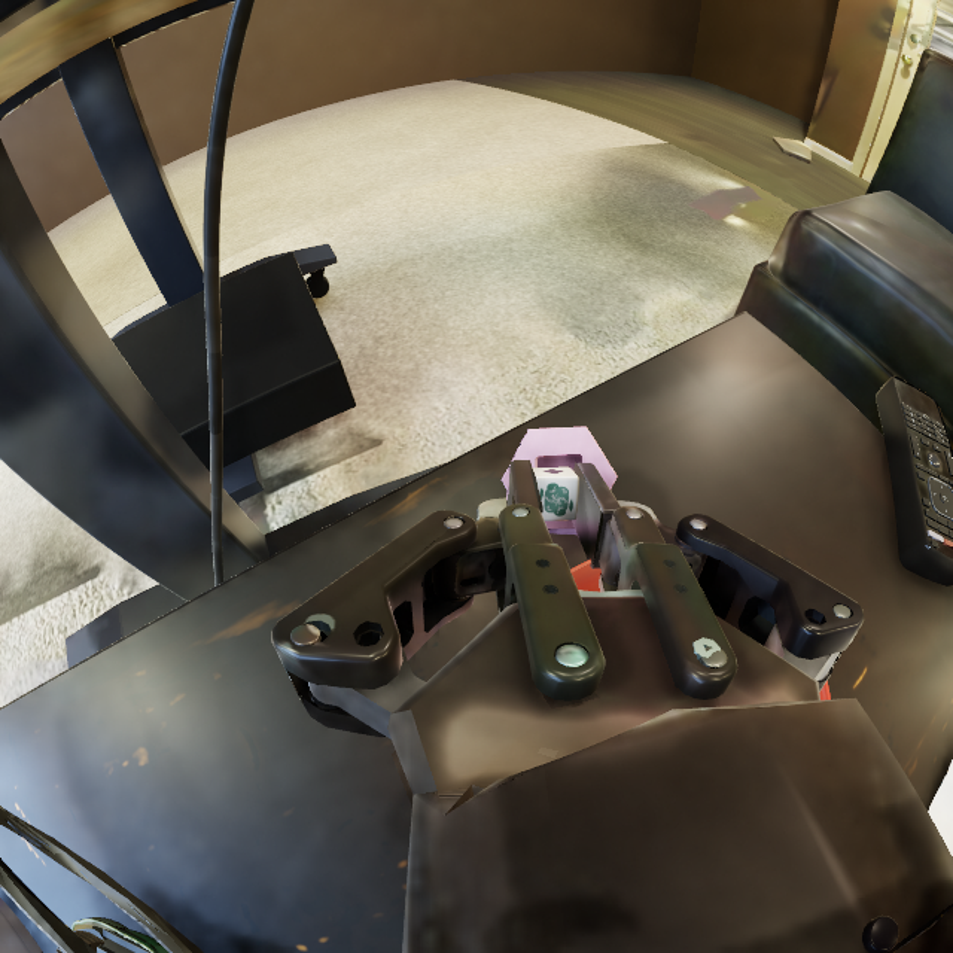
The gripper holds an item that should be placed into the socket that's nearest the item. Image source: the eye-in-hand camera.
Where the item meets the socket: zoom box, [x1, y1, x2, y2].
[490, 390, 640, 540]
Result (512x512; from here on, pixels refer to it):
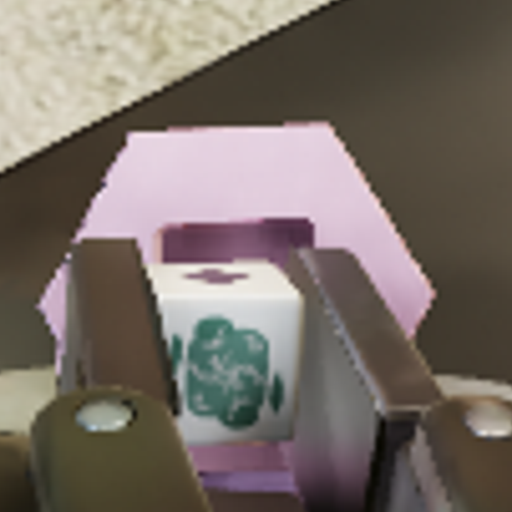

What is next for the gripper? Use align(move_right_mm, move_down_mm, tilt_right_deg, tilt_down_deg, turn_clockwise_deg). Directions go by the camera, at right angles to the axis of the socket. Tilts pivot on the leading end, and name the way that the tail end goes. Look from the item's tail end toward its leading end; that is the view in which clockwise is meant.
align(3.7, -3.3, -12, -12, -4)

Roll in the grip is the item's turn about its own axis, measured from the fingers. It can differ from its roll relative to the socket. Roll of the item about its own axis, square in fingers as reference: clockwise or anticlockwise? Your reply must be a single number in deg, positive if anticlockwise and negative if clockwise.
+2

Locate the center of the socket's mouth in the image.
[235, 301]

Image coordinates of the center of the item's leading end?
[200, 332]

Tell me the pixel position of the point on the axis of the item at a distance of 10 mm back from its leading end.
[214, 357]

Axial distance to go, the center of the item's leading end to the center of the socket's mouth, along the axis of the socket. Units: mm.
Unclear from nearly end-on: probably 2 to 21 mm. A side view would settle it.

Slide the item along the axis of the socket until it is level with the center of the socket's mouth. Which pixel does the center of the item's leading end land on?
[203, 330]

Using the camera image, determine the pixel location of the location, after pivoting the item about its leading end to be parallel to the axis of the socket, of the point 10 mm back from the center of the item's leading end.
[194, 337]

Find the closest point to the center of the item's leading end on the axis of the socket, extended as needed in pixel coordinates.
[233, 302]
